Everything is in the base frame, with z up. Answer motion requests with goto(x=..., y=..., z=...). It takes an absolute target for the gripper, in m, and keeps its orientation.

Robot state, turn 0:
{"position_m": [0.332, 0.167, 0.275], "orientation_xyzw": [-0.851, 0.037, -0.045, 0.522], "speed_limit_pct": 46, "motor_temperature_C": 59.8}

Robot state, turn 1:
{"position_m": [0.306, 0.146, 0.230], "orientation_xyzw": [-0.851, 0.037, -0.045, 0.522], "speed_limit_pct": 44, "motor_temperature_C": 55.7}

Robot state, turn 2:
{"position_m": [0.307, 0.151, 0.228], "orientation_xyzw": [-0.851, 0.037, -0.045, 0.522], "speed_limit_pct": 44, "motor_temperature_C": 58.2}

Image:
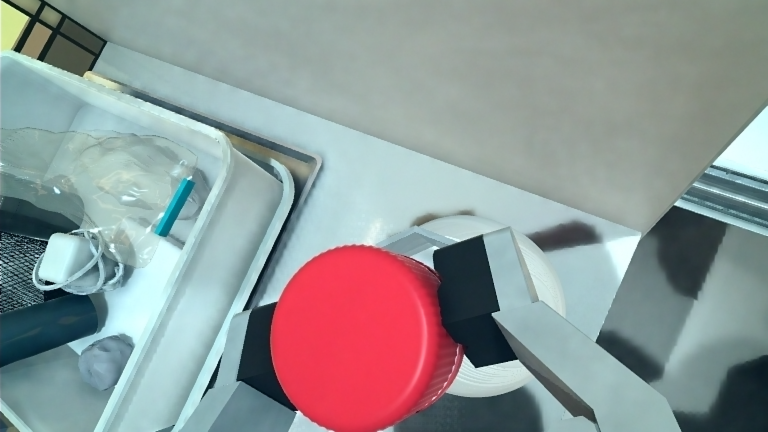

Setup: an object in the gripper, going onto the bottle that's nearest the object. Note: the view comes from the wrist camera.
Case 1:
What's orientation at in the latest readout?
[-0.851, 0.037, -0.045, 0.522]
